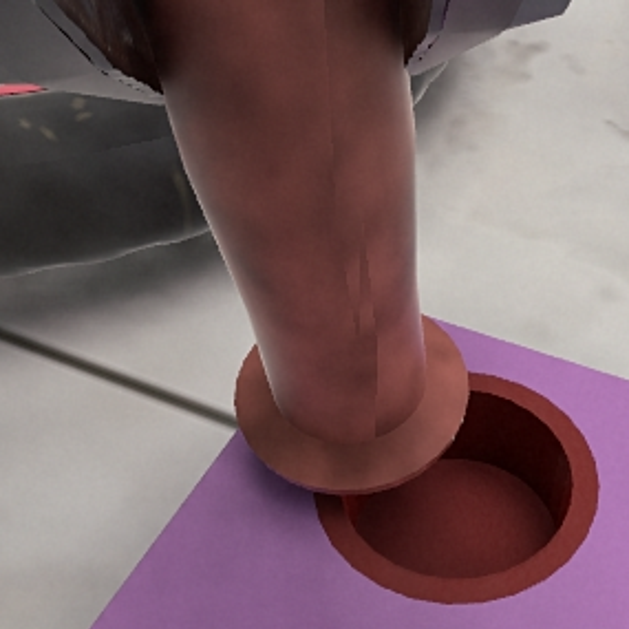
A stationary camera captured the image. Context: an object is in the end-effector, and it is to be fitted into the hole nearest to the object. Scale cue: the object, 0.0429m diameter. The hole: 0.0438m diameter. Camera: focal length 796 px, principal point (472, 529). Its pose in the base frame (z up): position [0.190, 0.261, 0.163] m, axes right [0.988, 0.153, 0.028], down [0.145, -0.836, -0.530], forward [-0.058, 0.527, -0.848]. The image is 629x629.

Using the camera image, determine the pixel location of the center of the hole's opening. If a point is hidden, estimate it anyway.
(457, 476)

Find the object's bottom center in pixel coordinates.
(354, 397)

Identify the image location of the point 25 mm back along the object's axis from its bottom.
(334, 305)

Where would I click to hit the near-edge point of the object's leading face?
(358, 496)

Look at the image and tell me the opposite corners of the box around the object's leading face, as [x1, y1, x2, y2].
[240, 309, 466, 495]

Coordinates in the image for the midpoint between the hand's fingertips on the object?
(284, 59)

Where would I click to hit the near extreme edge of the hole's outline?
(467, 579)

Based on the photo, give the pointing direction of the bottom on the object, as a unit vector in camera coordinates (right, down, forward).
[-0.01, 0.44, 0.90]

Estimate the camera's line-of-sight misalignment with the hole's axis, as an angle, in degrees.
35.8°

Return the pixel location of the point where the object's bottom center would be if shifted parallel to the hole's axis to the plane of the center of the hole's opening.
(358, 425)

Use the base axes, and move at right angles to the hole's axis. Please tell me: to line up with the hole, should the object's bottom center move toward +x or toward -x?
+x

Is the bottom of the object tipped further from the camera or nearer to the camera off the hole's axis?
further

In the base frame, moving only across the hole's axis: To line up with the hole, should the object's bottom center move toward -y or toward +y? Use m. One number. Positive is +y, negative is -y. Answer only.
-0.0090

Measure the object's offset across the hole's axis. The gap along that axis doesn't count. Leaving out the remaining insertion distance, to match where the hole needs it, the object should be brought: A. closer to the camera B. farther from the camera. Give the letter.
A

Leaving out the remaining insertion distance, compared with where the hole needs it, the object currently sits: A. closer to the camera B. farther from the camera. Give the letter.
B

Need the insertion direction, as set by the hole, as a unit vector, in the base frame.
[0.00, 0.00, -1.00]

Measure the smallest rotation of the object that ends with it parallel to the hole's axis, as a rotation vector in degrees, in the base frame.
[-6, 0, 0]

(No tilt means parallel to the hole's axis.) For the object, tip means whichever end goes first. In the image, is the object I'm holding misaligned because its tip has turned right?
Yes

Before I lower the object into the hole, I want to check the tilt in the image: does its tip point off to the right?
Yes

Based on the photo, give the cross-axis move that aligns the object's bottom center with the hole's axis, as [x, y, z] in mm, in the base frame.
[21.2, -9.0, 0.0]
